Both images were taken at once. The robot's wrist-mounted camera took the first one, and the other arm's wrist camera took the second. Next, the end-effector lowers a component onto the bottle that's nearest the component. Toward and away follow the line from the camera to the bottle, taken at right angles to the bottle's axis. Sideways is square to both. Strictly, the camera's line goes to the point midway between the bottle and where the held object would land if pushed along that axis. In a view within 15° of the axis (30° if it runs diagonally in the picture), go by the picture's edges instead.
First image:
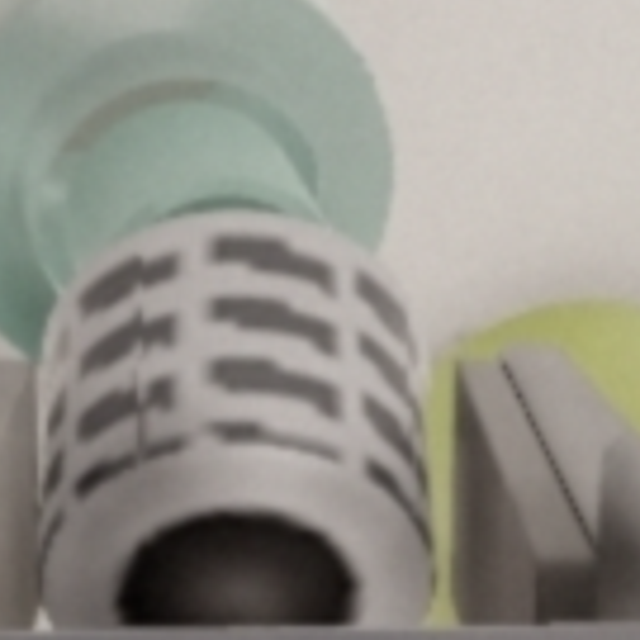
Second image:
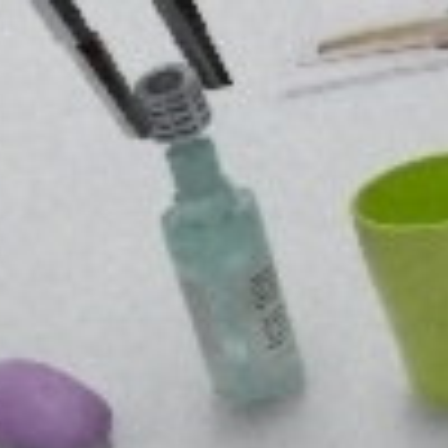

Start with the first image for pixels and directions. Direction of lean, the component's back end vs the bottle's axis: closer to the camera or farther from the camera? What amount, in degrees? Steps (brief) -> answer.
Leading end at (236, 367)
20 mm back along its center line: (238, 562)
If it were straight, that would be at (285, 484)
The difference has a component of 60.5 px farther from the camera
At about 13.85 px/mm, that's 60.5 / 13.85 = 4.4 mm
Its back end leans asin(4.4 / 20) = 13° that way, so its leading end points closer to the camera
So: 13° farther
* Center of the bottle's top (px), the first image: (222, 304)
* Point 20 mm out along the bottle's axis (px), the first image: (267, 406)
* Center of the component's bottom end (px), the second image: (179, 122)
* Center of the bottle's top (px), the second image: (188, 146)
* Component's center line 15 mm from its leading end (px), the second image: (169, 96)
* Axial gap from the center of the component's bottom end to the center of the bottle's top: 12.0 mm
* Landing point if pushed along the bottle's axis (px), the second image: (187, 147)
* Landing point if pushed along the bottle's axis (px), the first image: (211, 308)
